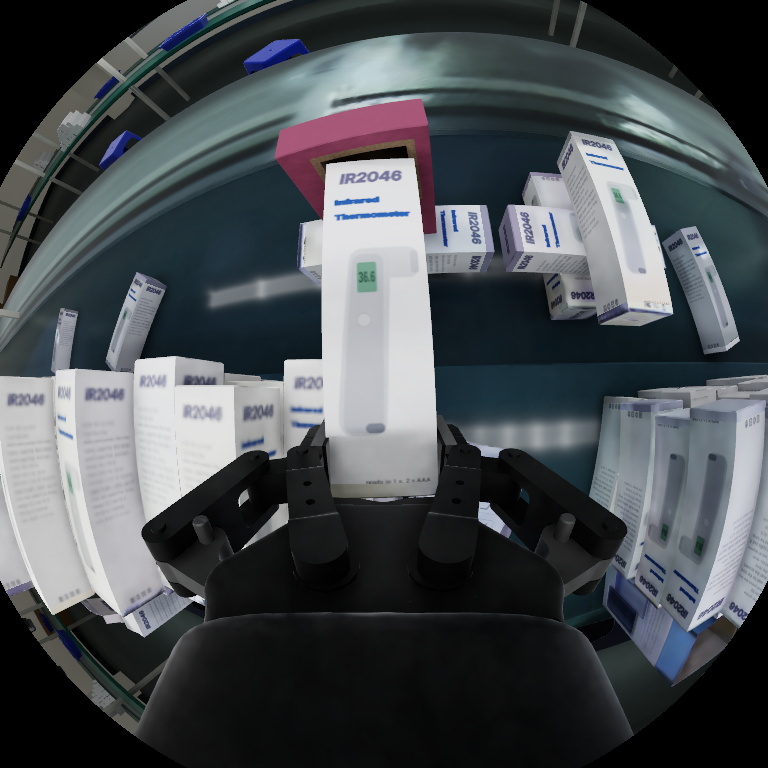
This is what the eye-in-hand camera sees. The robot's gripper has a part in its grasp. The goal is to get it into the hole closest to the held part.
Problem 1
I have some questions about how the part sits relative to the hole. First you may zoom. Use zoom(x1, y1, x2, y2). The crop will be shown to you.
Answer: zoom(210, 110, 600, 500)
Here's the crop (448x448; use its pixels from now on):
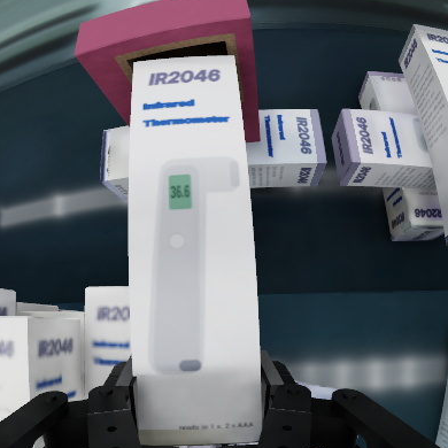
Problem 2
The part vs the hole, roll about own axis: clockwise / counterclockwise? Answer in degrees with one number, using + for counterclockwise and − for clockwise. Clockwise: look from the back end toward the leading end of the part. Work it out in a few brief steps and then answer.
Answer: Across its leading end, its midline runs from (142, 89) to (231, 84)
Matched to the hole, that would run from (143, 93) to (231, 79)
So it's rolled about 9° clockwise
Answer: -9
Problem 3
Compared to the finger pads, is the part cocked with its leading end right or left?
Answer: Left
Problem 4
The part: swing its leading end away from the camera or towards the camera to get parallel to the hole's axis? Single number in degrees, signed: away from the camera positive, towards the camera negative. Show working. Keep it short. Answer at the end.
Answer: If it were straight, the part would be seen about 49° from end-on
It's seen about 50° from end-on
Its back end leans 50 - 49 = 1° away from the camera, so its leading end points towards the camera
Answer: 1
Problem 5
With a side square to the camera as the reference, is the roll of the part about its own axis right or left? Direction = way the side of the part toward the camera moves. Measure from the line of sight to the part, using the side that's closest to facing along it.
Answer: Left
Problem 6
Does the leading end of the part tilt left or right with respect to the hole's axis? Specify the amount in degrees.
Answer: 1° right
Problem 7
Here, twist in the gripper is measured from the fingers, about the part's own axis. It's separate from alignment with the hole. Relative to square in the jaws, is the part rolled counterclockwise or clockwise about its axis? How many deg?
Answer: 1° counterclockwise
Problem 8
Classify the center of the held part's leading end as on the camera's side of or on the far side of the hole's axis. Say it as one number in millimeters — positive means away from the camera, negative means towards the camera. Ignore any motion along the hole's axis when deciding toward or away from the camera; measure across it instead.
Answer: 1.9
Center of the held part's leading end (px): (186, 85)
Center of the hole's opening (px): (185, 78)
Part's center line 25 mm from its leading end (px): (188, 122)
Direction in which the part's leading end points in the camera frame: [-0.04, -1.00, 0.03]
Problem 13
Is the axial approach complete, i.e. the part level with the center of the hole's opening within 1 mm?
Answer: No
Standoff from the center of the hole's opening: 3.4 mm
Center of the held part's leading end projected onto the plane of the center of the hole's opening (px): (186, 81)
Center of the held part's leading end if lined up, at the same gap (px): (186, 83)
